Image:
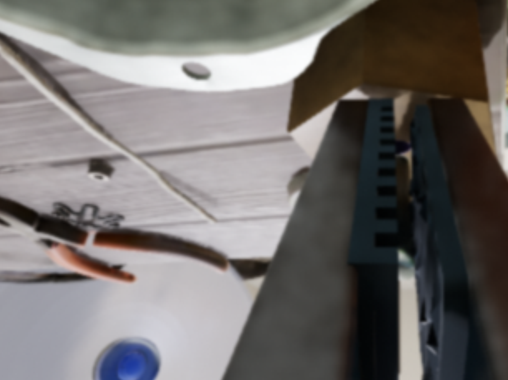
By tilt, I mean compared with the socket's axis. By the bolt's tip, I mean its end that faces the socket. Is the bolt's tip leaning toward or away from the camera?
It's leaning away from the camera.

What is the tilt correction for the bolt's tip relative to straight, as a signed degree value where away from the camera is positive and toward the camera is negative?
-19°
